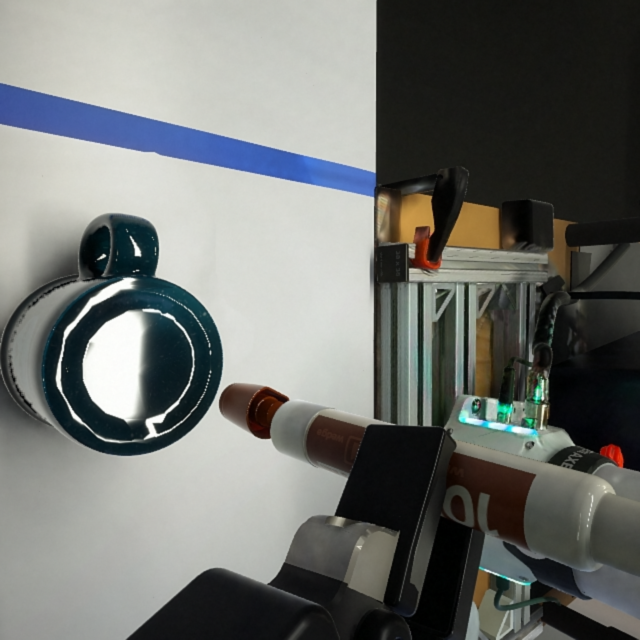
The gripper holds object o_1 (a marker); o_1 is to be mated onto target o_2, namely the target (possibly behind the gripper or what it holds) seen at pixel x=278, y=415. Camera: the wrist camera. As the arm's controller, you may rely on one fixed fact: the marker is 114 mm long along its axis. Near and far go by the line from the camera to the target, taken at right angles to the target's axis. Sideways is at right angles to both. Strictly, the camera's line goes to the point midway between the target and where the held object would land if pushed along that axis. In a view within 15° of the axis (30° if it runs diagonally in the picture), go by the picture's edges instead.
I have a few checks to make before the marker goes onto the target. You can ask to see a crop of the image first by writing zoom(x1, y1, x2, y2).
zoom(250, 370, 390, 510)
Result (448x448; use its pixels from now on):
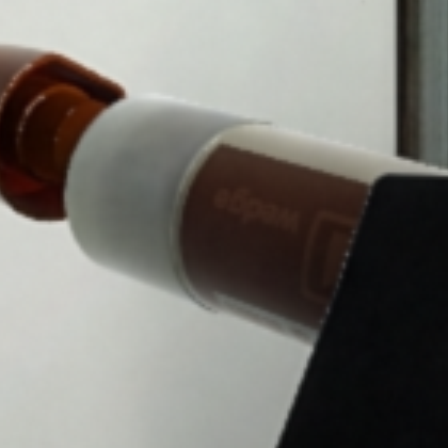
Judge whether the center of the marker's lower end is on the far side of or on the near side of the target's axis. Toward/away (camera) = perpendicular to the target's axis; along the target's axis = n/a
near side
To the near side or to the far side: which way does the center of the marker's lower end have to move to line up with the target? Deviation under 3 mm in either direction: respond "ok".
ok
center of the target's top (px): [89, 145]
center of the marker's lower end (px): [136, 182]
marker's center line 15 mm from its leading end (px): [236, 214]
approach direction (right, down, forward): [-0.64, -0.04, 0.77]
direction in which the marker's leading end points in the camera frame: [-0.65, -0.04, 0.76]
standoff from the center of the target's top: 11.5 mm
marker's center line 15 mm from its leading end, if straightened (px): [234, 214]
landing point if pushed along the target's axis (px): [71, 160]
